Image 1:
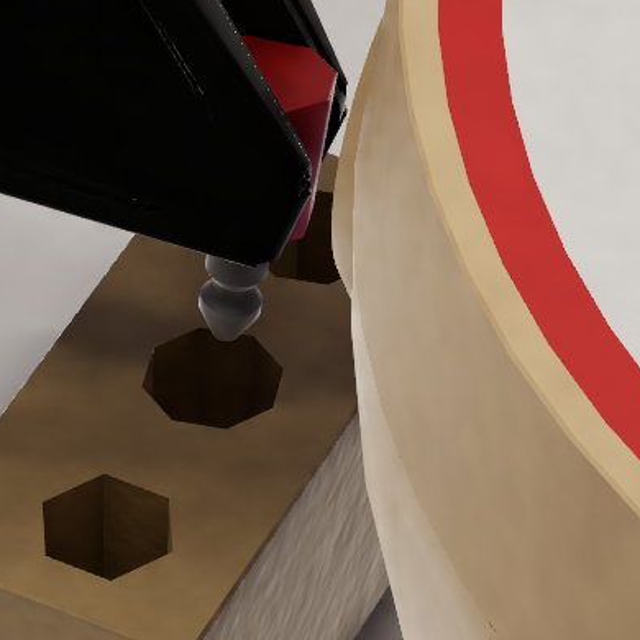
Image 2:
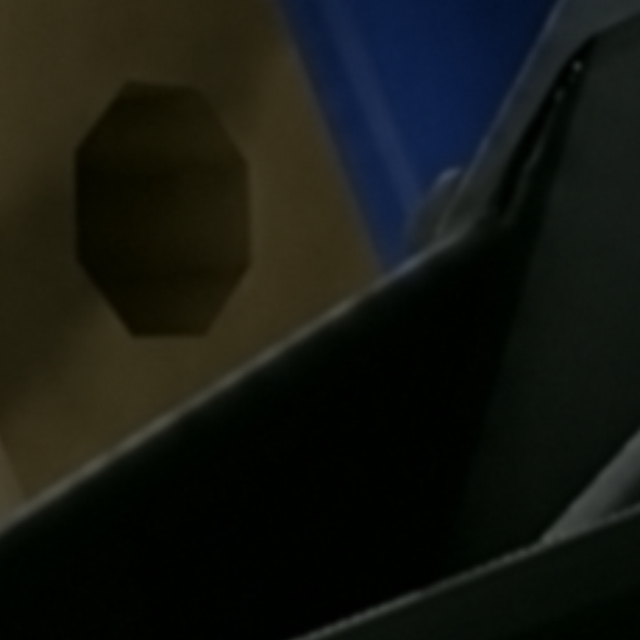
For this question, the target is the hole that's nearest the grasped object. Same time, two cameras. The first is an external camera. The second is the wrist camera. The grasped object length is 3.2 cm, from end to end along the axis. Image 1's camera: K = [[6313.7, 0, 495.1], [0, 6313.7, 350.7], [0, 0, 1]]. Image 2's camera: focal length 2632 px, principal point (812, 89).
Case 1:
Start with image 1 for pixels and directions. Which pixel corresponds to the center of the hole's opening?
(212, 377)

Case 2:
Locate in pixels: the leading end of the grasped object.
(224, 335)

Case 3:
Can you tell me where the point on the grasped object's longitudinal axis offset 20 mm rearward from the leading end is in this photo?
(253, 169)

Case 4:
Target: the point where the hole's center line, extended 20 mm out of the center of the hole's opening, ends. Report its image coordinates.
(216, 232)

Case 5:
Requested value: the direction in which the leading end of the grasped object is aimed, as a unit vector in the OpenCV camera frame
[-0.16, 0.78, 0.60]

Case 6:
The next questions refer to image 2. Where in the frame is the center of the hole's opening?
(166, 210)

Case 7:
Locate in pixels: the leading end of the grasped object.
(416, 243)

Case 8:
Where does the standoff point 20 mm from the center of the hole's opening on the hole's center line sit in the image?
(482, 178)

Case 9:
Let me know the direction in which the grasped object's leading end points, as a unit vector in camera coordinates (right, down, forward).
[-0.83, 0.27, 0.48]

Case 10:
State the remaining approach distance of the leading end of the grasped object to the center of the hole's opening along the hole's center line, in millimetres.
11.9 mm

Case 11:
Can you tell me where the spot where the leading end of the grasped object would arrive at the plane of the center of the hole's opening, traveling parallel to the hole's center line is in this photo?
(237, 259)

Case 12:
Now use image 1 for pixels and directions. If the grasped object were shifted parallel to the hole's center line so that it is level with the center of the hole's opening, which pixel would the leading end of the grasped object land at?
(222, 421)

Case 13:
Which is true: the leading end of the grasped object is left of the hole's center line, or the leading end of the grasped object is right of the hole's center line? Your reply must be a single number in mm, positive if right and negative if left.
1.0

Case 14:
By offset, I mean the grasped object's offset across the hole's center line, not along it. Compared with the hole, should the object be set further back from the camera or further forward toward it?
Further back

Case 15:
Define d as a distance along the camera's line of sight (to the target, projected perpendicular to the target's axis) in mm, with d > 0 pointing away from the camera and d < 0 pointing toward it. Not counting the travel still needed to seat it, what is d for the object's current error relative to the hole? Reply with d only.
-5.8

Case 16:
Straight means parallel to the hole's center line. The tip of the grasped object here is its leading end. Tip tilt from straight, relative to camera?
7.9° toward the camera.

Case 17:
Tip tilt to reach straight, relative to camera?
7.9° away from the camera.

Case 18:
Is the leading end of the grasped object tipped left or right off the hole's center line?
Left

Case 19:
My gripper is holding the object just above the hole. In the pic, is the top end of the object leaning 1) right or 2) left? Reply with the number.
1

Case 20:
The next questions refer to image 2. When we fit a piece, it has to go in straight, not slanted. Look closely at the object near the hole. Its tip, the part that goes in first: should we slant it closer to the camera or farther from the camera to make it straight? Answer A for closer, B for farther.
A

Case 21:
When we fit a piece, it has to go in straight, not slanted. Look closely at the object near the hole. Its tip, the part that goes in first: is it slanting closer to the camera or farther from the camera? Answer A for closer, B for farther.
B
